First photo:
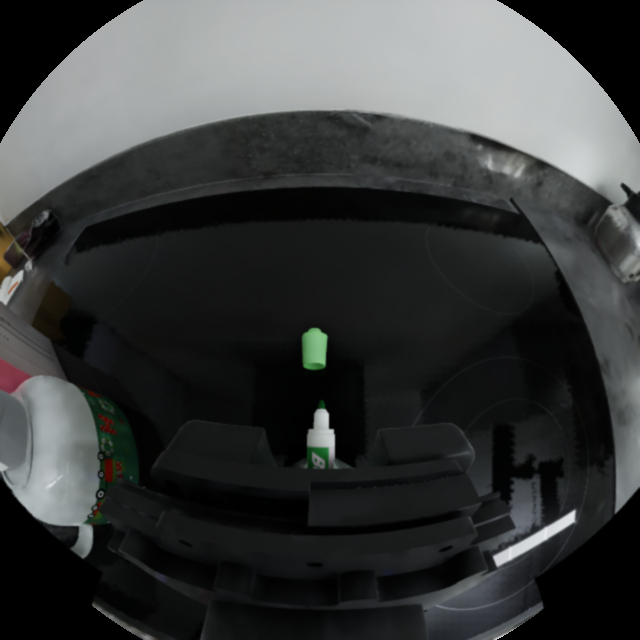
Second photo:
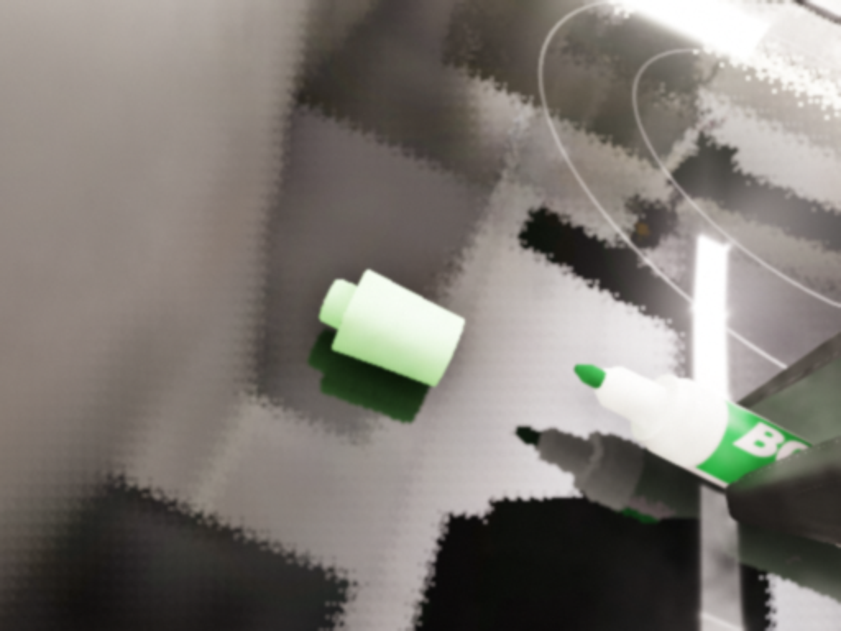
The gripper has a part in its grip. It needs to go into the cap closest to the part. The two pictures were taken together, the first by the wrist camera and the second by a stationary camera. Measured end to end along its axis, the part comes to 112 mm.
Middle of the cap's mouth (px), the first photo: [314, 366]
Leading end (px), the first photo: [321, 400]
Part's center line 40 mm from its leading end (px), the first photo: [320, 461]
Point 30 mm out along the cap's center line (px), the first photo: [313, 408]
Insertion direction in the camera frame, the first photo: [0.01, -0.87, 0.49]
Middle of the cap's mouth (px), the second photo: [449, 352]
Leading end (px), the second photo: [575, 367]
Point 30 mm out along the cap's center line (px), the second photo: [577, 410]
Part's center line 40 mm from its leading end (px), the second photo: [737, 449]
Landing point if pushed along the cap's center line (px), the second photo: [465, 318]
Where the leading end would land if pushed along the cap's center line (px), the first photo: [321, 363]
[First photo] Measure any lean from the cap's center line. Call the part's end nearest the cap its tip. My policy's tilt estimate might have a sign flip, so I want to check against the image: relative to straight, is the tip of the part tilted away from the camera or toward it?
The tip is tilted toward the camera.
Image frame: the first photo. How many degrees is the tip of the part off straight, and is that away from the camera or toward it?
4°, toward the camera
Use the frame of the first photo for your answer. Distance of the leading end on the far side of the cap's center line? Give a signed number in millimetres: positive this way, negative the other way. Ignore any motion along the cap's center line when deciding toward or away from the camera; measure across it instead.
-6.3
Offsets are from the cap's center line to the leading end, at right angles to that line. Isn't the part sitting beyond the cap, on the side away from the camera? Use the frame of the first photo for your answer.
No
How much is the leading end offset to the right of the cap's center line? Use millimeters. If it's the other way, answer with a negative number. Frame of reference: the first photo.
5.3
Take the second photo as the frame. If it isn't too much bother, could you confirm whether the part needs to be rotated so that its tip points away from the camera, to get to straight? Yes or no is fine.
Yes
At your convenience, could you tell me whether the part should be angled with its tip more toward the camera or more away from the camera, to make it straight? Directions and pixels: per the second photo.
Away
